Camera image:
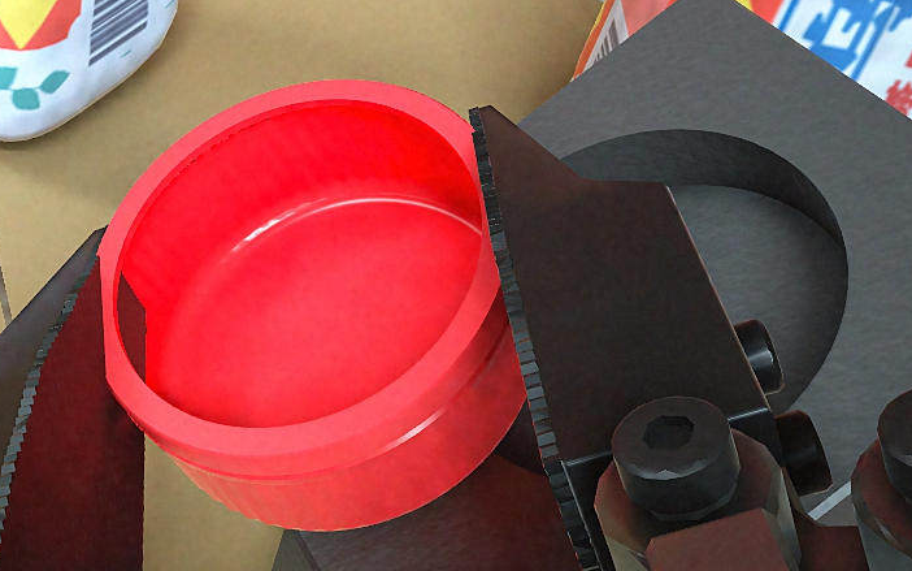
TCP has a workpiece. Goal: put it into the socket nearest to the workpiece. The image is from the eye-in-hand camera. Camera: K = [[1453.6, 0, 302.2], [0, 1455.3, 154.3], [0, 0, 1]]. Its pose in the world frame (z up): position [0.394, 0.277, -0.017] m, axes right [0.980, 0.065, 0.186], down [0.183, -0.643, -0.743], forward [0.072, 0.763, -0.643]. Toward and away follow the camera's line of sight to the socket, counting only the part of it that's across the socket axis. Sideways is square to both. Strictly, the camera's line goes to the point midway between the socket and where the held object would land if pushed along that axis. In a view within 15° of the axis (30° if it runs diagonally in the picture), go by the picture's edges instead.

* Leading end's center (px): (349, 350)
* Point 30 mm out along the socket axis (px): (527, 115)
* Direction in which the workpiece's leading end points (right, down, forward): [0.31, 0.60, 0.74]
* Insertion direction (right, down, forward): [0.46, 0.61, 0.65]
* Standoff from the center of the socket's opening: 0.0185 m
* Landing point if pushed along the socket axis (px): (425, 441)
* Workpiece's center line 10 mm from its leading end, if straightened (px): (302, 294)
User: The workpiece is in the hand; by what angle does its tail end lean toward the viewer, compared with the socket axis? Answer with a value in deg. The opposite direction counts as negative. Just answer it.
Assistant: 7
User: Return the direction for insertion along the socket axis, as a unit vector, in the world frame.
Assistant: [0.61, 0.13, -0.78]
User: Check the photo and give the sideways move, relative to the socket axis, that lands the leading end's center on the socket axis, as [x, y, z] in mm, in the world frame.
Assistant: [18.1, 11.2, 15.9]
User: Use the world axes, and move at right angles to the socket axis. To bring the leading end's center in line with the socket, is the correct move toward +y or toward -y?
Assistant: +y
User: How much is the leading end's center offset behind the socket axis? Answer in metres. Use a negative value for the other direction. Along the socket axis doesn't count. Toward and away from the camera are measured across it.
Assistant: -0.0009
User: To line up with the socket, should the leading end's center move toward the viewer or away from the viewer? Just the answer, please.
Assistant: Away
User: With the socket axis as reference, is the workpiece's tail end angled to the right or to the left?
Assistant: Right
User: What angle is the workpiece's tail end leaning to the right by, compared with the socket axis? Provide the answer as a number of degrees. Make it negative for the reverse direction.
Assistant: 7
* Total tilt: 10 degrees
